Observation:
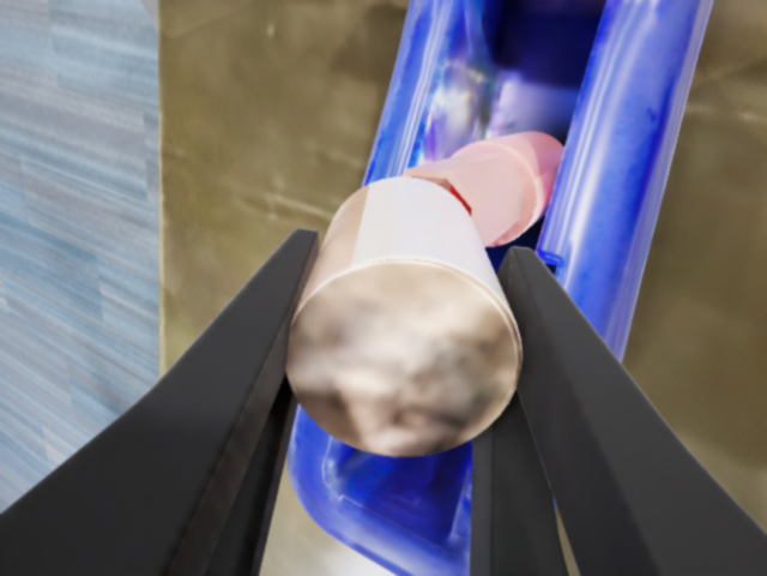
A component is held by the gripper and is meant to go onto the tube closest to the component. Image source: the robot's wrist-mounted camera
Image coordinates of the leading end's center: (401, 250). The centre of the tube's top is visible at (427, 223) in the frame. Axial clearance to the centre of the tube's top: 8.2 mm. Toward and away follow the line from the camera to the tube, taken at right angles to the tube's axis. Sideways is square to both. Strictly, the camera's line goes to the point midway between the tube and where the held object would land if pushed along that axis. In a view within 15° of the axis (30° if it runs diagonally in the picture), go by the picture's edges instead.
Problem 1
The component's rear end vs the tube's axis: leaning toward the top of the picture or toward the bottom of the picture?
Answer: Down

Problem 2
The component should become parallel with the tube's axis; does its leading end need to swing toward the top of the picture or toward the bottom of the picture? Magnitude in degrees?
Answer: Down, 18°

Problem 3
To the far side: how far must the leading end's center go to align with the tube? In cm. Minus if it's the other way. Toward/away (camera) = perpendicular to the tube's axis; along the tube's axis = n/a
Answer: -0.25

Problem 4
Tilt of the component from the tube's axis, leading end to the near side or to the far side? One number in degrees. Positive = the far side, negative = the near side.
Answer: 21

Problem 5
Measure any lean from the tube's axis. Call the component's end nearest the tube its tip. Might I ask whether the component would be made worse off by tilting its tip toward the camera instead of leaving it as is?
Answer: No

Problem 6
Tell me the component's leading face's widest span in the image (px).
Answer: 150 px

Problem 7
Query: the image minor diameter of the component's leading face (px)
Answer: 141 px

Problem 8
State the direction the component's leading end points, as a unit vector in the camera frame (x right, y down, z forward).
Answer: [0.03, -0.42, 0.90]

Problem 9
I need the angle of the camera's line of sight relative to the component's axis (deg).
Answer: 21°

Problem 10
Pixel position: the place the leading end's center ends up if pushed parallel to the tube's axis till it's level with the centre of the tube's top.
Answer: (421, 240)
